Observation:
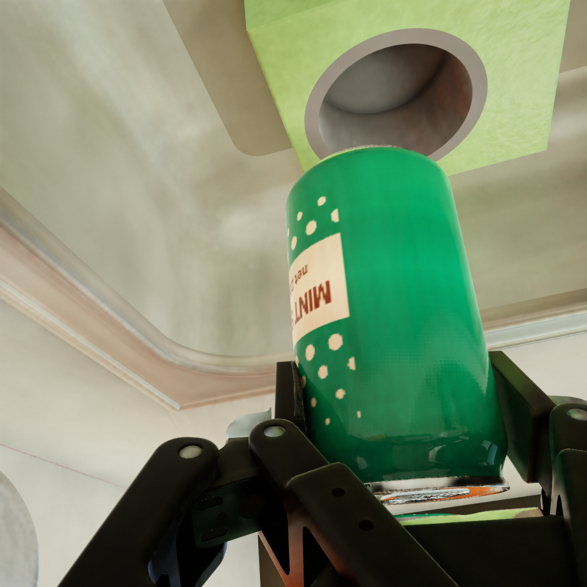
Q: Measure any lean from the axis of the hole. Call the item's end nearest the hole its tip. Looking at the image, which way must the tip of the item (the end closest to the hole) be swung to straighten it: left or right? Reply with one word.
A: left
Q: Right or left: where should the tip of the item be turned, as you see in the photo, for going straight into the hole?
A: left
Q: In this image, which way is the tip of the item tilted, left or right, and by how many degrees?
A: Right, 3.7 degrees
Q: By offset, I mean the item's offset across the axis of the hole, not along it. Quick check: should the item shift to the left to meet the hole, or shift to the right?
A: It should shift to the right.
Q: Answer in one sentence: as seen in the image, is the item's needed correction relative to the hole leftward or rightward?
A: Its needed correction is rightward.
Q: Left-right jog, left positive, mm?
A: -17.6 mm
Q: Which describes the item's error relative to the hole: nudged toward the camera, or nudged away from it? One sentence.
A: It's nudged toward the camera.
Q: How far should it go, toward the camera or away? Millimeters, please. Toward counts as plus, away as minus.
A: -9.8 mm
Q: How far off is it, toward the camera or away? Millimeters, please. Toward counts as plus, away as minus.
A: +9.8 mm
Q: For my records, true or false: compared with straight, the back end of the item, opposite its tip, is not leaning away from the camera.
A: False
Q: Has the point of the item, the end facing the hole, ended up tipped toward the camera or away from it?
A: Toward the camera
